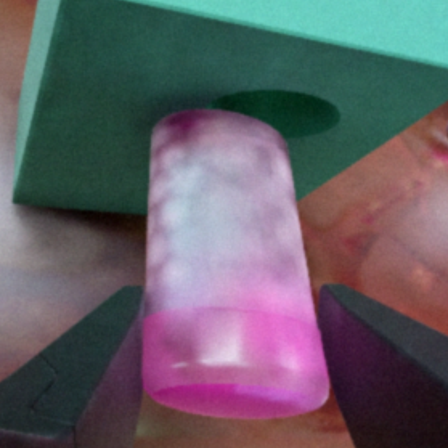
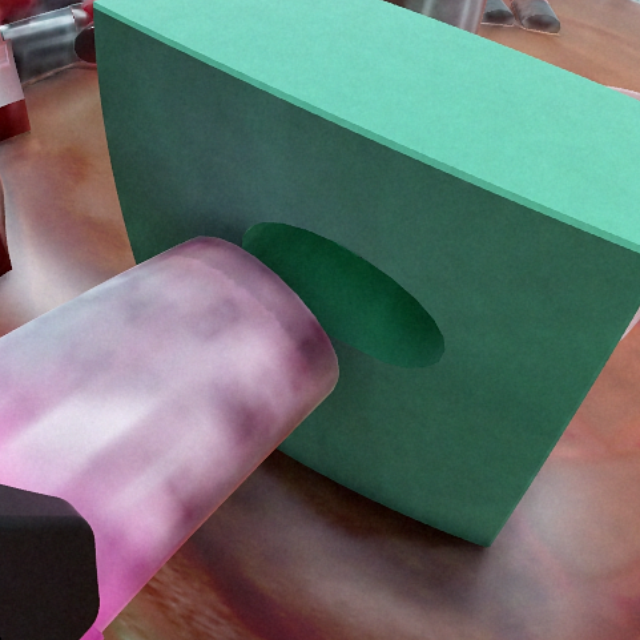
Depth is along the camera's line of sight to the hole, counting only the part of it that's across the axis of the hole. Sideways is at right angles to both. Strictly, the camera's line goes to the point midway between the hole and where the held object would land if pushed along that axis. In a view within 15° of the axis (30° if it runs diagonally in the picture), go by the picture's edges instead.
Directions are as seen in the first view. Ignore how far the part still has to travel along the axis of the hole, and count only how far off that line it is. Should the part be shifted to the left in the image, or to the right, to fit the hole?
It should be shifted to the right.

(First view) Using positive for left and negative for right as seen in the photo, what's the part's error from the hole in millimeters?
+13 mm

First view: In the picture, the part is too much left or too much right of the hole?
Too much left

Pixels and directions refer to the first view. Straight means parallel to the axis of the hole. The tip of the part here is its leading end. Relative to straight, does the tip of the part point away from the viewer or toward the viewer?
away

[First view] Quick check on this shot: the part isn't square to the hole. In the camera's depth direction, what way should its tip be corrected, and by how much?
Toward the camera, 13.0°
